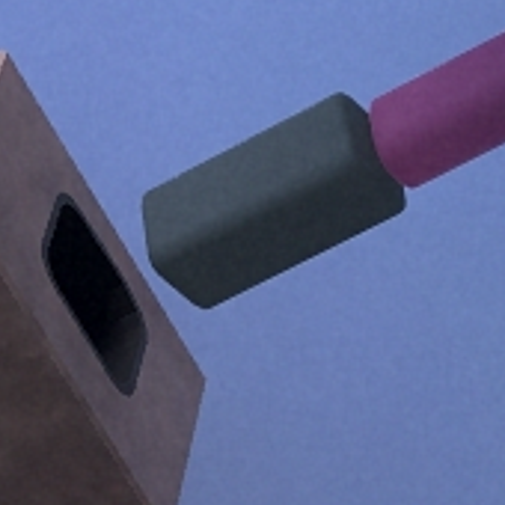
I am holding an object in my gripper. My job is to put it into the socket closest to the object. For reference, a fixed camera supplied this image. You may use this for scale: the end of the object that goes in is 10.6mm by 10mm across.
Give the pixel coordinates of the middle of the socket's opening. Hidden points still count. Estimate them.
(95, 292)
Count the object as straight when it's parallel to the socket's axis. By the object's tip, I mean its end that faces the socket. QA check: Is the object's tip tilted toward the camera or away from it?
The tip is tilted 5° away from the camera.
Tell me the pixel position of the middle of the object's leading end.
(170, 254)
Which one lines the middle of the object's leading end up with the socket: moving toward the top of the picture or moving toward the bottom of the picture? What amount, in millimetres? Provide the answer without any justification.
0.4 mm down
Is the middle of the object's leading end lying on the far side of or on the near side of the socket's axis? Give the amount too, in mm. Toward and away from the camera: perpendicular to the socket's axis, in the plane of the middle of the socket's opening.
0.5 mm to the far side
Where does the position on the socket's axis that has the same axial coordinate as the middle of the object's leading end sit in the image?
(170, 258)
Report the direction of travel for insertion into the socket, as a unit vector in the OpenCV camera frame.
[-0.82, 0.40, 0.40]
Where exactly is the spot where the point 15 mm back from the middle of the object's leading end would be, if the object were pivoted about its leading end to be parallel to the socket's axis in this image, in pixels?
(312, 189)
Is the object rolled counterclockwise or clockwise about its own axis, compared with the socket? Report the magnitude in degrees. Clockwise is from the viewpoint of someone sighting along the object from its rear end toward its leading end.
27° counterclockwise
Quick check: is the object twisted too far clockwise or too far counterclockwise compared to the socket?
counterclockwise
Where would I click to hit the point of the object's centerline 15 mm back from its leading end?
(305, 184)
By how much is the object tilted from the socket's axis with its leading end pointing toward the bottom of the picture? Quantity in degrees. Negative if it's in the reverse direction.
3
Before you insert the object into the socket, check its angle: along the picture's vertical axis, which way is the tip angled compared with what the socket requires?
Down
